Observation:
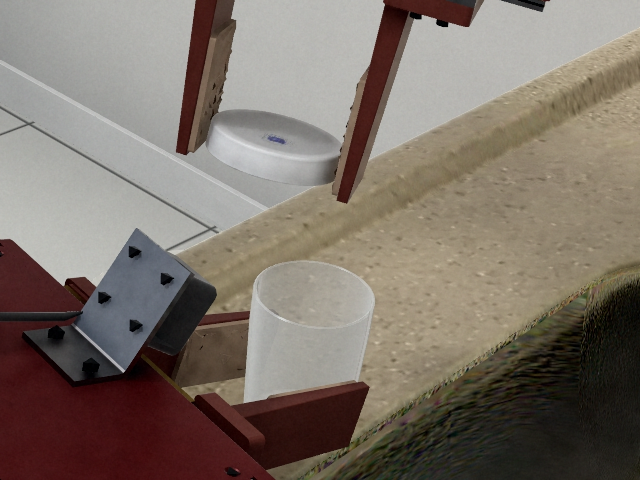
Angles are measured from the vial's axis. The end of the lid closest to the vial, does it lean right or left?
It leans left.
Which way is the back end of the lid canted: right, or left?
It's canted right.
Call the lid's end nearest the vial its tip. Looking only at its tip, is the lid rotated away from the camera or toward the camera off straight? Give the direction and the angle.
Toward the camera, 11.1°
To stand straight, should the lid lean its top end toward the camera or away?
toward
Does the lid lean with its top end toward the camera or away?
away
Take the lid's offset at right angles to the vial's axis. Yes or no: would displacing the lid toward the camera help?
Yes
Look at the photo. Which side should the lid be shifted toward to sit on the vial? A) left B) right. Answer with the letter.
B
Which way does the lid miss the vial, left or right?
left
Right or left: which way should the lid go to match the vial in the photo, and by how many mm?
Right, 18.9 mm
